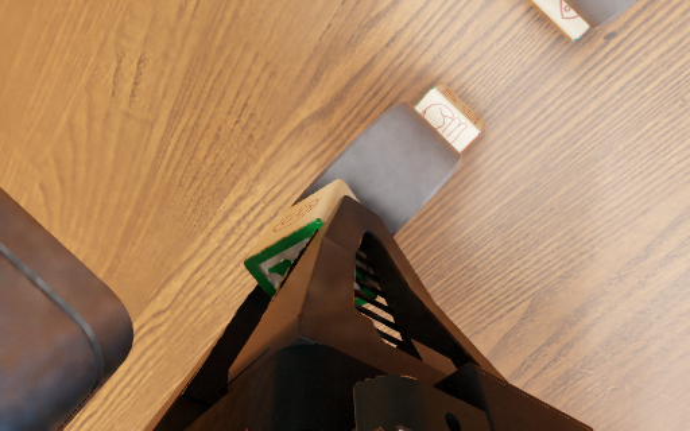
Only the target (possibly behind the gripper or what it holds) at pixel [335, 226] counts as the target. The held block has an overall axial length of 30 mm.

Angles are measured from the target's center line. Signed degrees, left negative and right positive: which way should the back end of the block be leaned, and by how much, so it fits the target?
-8°

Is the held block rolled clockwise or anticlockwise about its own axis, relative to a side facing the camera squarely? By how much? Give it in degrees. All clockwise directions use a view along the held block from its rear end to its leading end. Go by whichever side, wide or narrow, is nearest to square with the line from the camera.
32° clockwise

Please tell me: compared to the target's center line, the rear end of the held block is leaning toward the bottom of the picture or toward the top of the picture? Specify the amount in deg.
6° down

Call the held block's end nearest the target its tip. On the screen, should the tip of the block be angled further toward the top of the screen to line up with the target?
No

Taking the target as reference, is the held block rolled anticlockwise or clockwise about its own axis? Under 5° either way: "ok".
Clockwise
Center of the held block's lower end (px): [332, 231]
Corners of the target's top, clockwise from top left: [317, 176], [385, 243], [353, 273], [288, 209]
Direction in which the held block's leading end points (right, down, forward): [0.19, -0.44, 0.88]
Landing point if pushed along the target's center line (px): [335, 227]
